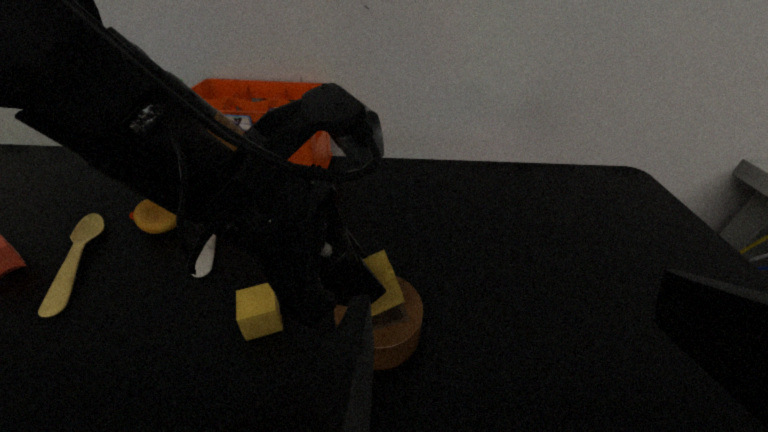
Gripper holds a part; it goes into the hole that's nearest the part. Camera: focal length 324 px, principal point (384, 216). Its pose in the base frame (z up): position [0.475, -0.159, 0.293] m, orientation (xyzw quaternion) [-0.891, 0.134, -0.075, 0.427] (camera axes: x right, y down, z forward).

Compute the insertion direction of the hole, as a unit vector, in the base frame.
[0.00, 0.00, -1.00]
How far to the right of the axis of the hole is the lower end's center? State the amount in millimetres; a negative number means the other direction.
1.2
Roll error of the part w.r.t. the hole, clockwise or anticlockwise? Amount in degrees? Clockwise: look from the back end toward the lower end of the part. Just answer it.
2° anticlockwise
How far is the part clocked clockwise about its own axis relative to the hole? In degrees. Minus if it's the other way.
-2
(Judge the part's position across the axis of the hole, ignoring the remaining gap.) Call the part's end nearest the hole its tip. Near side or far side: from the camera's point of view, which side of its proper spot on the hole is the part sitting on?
Near side
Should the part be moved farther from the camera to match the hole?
Yes
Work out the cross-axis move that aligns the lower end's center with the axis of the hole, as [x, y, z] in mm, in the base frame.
[-0.6, 2.2, 0.0]
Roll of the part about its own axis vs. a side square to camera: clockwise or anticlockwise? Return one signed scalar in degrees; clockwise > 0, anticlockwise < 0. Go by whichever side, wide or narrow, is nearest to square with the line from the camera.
-2
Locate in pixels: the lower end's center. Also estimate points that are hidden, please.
(380, 295)
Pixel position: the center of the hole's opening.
(378, 306)
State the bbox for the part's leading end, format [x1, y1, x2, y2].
[356, 274, 405, 319]
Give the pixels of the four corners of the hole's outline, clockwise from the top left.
(353, 295), (391, 286), (404, 317), (364, 328)
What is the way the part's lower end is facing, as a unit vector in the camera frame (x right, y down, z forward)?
[0.23, 0.76, 0.61]
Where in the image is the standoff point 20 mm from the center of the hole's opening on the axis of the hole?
(378, 292)
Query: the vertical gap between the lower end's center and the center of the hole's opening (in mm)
17.5
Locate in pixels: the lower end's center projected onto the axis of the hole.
(378, 294)
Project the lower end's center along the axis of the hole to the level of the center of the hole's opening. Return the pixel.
(380, 308)
